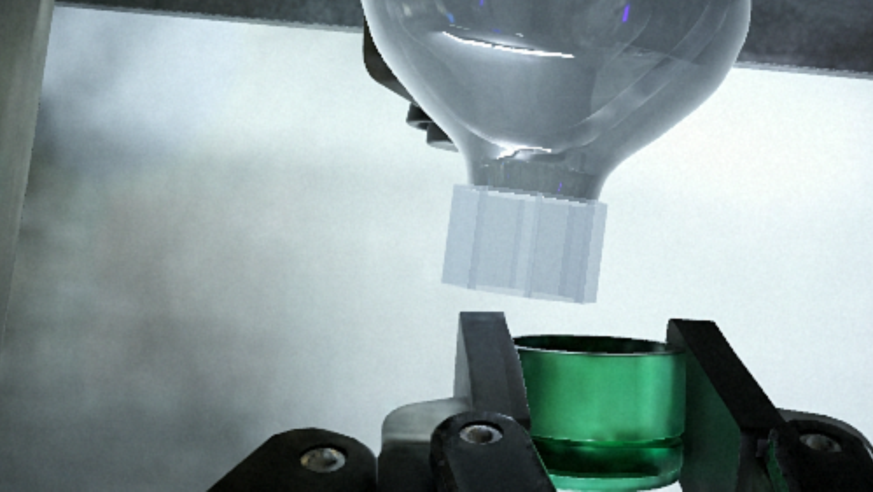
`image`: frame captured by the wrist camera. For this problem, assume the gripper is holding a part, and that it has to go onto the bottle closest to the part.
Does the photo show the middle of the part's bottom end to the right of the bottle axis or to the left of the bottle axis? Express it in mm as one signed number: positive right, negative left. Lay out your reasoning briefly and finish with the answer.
Leading end at (589, 343), bottle at (518, 293)
Gap along the axis ≈ 6.2 mm
Pushed straight on, it lands at (593, 304)
Its miss has a component of 76.1 px right
Scale that way ≈ 6.28 px/mm
Offset = 76.1 / 6.28 = 12.1 mm
Final answer: 12.1
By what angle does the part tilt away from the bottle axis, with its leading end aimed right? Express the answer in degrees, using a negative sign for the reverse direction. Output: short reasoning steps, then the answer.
Leading end at (589, 343)
10 mm back along its center line: (587, 407)
If it were straight, that would be at (581, 406)
The difference has a component of 6.7 px right
At about 6.41 px/mm, that's 6.7 / 6.41 = 1.0 mm
Its rear end leans asin(1.0 / 10) = 6° that way, so its leading end points left
Final answer: -6
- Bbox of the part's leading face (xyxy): [493, 334, 686, 354]
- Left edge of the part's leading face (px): (492, 339)
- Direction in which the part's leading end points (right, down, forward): [0.03, -1.00, 0.06]
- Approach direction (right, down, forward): [0.13, -0.99, 0.05]
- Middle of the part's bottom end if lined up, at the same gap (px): (513, 331)
